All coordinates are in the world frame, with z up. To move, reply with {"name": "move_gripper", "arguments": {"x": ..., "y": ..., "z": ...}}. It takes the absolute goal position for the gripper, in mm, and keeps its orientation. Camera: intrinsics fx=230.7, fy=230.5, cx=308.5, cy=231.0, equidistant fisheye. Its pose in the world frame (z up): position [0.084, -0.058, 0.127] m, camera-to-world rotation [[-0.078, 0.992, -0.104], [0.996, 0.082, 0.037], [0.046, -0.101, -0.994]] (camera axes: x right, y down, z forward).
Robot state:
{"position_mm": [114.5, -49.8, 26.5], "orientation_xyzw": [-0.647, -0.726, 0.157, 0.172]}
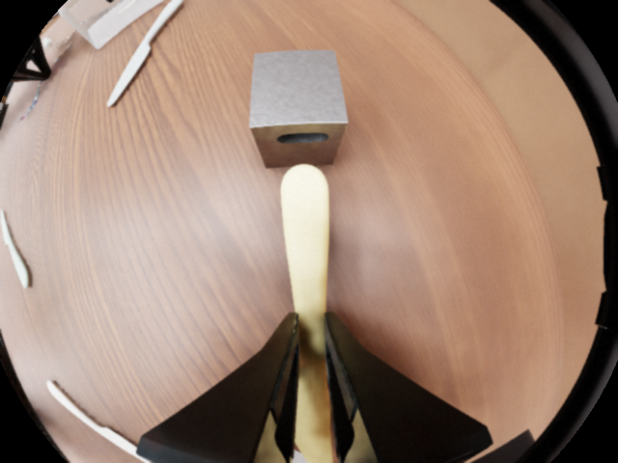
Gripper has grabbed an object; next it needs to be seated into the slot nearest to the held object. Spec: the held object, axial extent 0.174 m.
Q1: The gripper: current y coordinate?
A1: -49.8

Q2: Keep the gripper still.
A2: {"name": "move_gripper", "arguments": {"x": 114.5, "y": -49.8, "z": 26.5}}

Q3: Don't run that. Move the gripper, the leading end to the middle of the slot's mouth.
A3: {"name": "move_gripper", "arguments": {"x": 106.4, "y": -50.9, "z": 39.4}}
